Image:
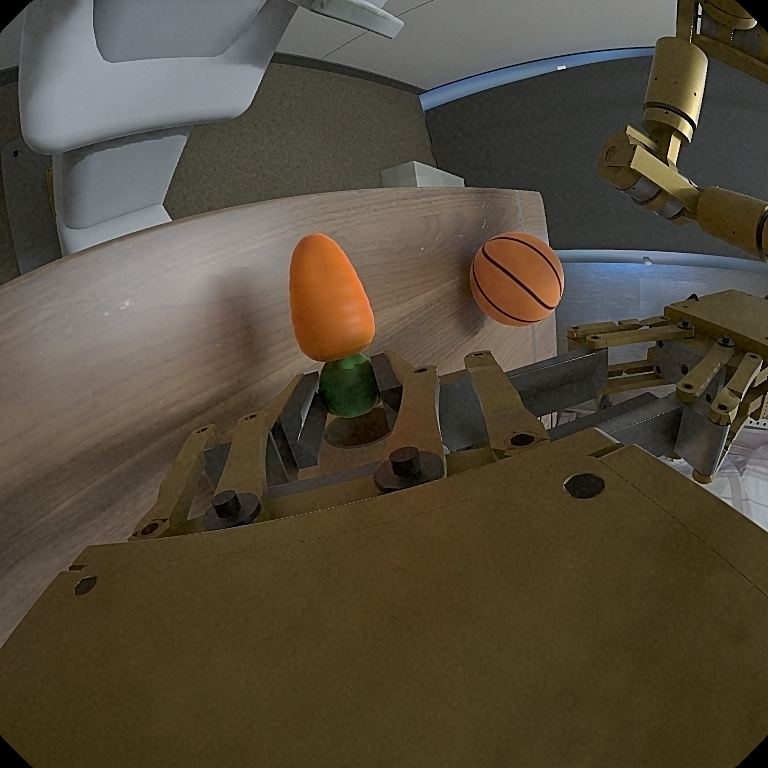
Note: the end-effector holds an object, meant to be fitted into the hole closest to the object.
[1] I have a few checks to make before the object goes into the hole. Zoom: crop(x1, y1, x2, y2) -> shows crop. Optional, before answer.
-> crop(170, 170, 560, 560)
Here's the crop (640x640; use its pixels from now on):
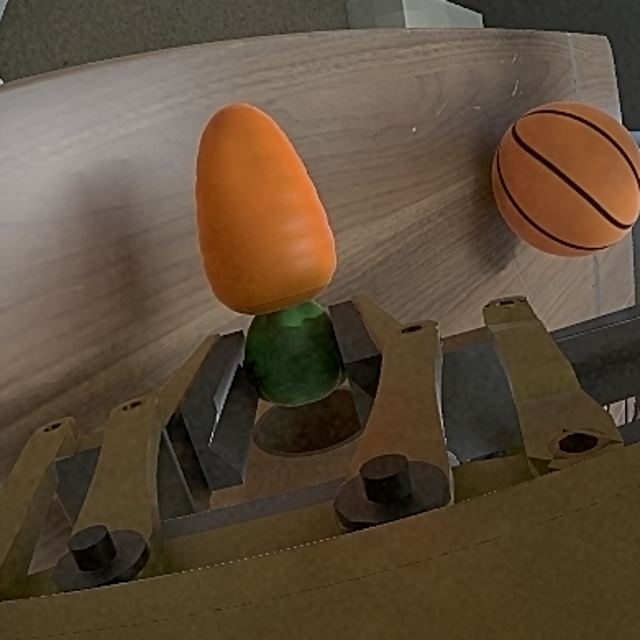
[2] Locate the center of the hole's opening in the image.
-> (315, 418)
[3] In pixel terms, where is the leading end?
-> (308, 400)
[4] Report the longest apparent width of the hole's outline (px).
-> 117
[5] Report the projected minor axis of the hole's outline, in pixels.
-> 57
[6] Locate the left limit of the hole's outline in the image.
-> (258, 434)
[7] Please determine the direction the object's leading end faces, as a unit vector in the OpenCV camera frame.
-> [0.24, 0.95, 0.18]
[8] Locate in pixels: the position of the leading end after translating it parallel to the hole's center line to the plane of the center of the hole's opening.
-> (316, 429)
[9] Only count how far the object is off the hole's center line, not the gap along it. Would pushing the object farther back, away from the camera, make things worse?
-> No
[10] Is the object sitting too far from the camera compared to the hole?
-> No
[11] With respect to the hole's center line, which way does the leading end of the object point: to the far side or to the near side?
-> near side
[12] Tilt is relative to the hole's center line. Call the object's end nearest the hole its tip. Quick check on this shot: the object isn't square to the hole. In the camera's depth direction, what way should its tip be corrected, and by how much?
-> Away from the camera, 13.3°
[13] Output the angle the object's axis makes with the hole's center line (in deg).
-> 13.3
